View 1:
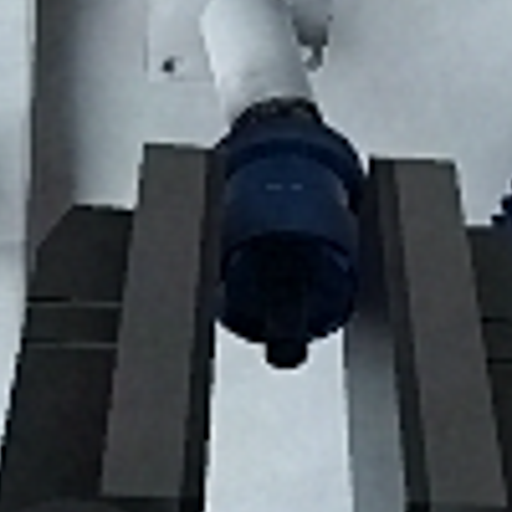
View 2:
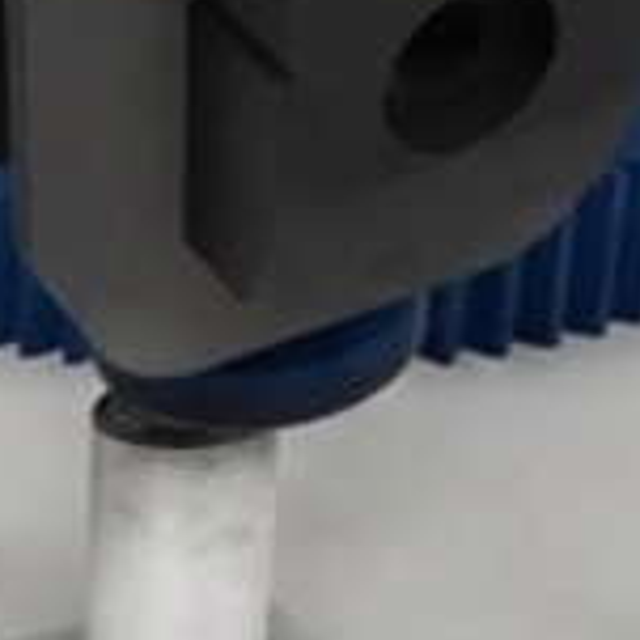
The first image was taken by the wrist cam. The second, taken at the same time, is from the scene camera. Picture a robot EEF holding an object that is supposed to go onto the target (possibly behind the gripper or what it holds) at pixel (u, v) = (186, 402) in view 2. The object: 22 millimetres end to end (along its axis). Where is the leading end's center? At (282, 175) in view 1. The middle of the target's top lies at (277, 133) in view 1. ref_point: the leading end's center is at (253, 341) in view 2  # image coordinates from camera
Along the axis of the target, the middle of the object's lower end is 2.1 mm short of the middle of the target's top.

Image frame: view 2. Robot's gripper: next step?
Tilt the object's back end 15 deg further from the camera, pivoting on its leading end. Move the object 3 mm to the left and 2 mm nearer to the camera. Then slide it straight on.
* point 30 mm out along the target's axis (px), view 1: (358, 421)
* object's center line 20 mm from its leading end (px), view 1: (286, 339)
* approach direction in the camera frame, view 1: [-0.28, -0.68, 0.68]
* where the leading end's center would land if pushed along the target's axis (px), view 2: (250, 384)
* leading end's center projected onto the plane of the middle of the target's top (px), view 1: (277, 157)

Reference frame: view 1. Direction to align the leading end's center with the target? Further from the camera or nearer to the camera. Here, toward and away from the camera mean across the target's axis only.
nearer
